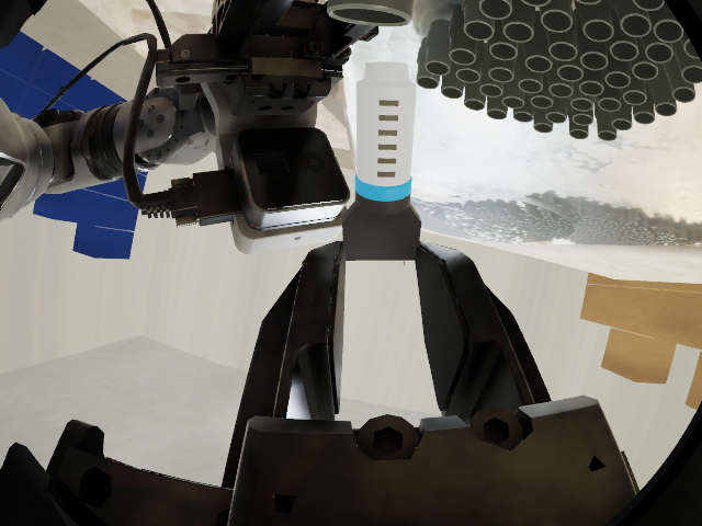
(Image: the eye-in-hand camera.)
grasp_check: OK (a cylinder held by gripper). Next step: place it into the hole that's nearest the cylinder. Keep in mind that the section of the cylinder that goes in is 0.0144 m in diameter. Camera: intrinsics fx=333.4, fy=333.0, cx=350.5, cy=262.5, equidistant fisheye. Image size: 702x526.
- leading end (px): (386, 63)
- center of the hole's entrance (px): (369, 17)
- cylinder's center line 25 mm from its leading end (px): (384, 157)
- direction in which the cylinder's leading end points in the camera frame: [-0.01, -0.78, -0.63]
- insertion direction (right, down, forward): [0.10, -0.86, -0.50]
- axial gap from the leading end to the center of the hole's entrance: 12 mm
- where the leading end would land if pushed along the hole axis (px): (392, 17)
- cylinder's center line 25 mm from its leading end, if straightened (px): (375, 161)

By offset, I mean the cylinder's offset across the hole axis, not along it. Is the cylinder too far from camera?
No

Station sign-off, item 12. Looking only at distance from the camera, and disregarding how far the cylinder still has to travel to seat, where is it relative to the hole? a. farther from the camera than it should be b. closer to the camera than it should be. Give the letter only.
b

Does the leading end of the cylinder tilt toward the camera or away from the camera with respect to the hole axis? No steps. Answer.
toward

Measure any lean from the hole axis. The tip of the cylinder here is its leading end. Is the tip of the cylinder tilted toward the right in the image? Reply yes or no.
no
